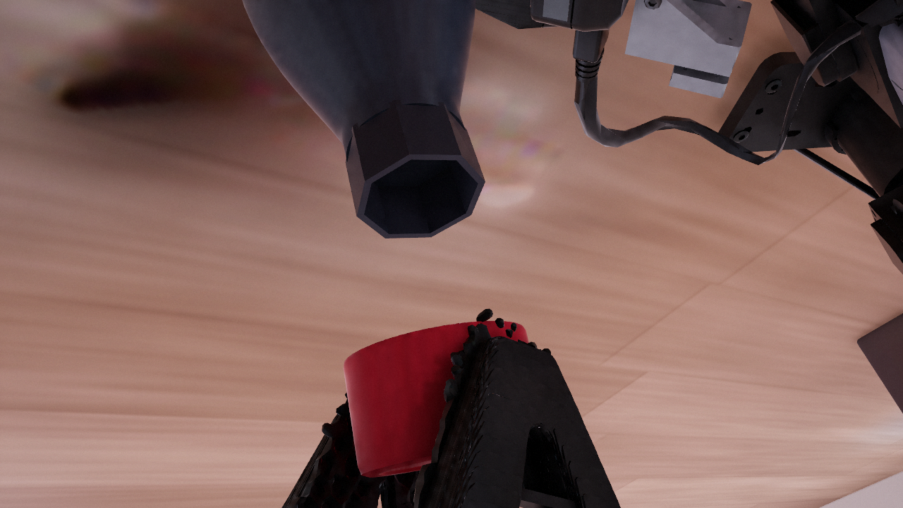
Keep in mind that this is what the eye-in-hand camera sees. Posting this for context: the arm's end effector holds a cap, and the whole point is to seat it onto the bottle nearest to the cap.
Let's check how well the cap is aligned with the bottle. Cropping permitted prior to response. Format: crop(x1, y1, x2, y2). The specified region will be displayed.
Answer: crop(240, 100, 600, 460)
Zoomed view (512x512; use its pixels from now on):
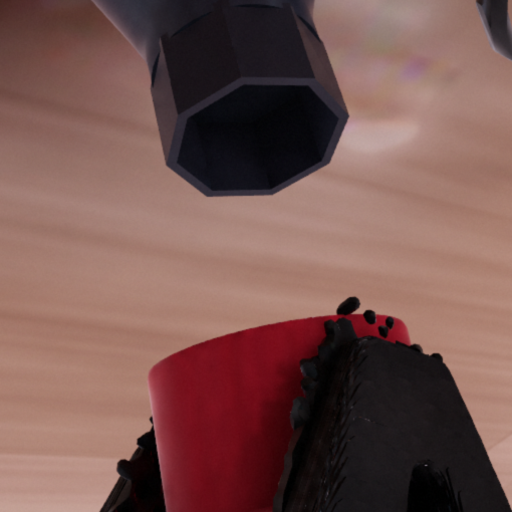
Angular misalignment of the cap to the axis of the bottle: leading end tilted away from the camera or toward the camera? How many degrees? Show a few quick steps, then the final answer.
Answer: If it were straight, the cap would be seen about 62° from end-on
It's seen about 78° from end-on
Its rear end leans 78 - 62 = 16° away from the camera, so its leading end points toward the camera
Answer: Toward, 16°
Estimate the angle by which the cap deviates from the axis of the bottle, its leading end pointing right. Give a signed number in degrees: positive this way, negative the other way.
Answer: 4
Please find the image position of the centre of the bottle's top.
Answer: (257, 140)
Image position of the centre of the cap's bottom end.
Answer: (277, 351)
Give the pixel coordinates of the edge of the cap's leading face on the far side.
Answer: (287, 373)
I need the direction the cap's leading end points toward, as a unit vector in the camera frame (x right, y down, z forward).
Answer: [-0.19, -0.93, 0.32]
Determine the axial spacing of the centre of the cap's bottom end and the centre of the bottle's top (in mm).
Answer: 33.1 mm
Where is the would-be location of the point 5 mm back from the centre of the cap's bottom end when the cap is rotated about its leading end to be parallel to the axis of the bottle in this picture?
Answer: (286, 388)
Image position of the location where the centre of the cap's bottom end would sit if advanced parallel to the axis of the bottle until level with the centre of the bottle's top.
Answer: (226, 148)
